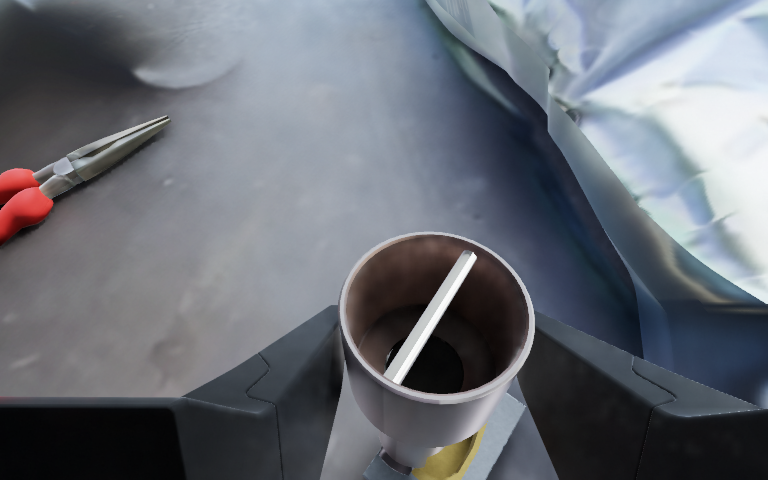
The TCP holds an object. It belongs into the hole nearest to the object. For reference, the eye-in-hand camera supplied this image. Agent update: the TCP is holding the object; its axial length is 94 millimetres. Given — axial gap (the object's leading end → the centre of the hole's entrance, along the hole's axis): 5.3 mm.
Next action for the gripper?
Tilt the object's back end 2 degrees to the left and 10 degrees toward the bottom of the picture, pivoting on its leading end. Move the object 13 mm to the right and 1 mm toward the bottom of the picture. Then push it straight in.
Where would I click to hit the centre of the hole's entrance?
(446, 431)
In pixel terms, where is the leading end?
(413, 428)
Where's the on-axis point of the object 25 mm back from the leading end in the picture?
(417, 407)
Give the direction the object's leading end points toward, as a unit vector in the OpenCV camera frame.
[0.01, 0.64, 0.77]
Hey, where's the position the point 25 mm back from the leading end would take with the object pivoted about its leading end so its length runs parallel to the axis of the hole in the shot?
(415, 421)
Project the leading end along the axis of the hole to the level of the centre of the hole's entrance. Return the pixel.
(413, 430)
